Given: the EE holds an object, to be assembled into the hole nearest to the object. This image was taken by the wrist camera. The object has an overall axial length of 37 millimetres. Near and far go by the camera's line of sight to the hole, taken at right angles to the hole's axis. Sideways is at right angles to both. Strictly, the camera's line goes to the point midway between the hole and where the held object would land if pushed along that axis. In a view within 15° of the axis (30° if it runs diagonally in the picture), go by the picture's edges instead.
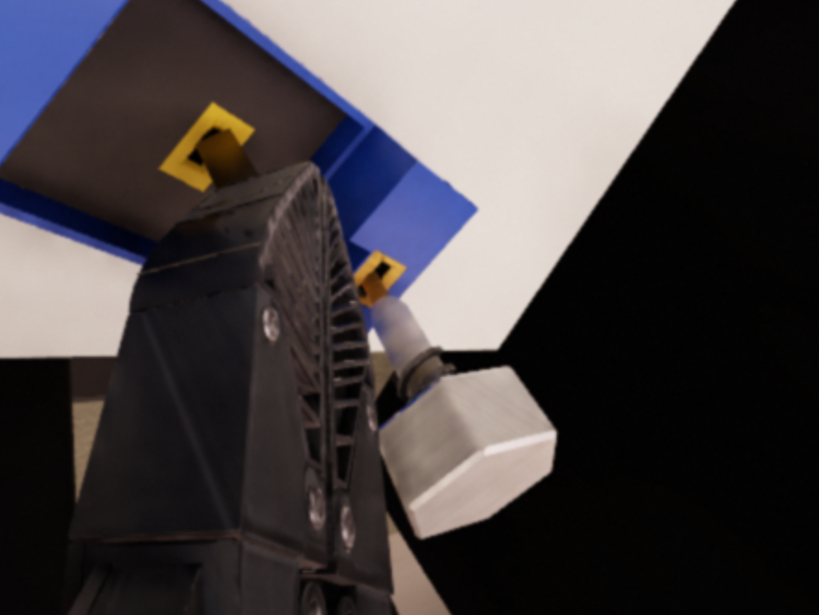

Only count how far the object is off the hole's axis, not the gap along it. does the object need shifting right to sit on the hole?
no

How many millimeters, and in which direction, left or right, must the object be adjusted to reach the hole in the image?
2.9 mm, left

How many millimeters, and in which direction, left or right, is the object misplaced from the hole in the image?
2.9 mm, right

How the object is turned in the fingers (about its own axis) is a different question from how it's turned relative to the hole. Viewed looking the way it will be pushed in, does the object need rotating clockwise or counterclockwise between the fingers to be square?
counterclockwise

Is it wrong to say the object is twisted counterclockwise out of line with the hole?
Yes

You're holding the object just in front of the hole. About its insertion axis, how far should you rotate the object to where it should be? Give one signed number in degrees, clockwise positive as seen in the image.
-31°

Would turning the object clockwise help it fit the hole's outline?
No.

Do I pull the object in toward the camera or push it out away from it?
Push it out away from the camera, 1.9 mm.

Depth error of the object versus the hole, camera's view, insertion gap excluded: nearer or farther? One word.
nearer
